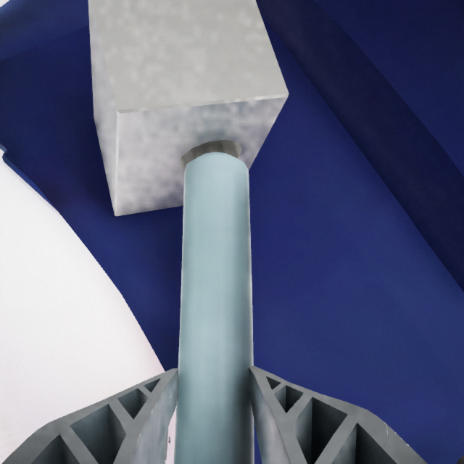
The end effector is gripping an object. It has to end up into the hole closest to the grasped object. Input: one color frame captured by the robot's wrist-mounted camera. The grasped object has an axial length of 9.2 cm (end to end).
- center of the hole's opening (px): [210, 157]
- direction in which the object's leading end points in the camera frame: [0.00, -0.93, 0.38]
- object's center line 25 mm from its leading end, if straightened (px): [240, 244]
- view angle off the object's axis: 60°
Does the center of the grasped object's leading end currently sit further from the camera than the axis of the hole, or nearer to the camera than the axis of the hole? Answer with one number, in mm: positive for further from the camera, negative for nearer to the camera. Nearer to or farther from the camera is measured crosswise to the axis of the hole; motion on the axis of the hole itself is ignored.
-3.4
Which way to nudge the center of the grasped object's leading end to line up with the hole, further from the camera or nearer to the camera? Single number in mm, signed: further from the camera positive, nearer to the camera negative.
+3.4
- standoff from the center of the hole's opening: 3.9 mm
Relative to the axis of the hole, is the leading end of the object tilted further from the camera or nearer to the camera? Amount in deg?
further, 5°
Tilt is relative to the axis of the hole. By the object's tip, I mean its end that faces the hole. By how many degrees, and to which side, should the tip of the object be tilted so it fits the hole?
15° to the left
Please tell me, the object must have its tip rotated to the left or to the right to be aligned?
To the left.
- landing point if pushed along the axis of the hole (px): [213, 150]
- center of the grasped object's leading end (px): [216, 162]
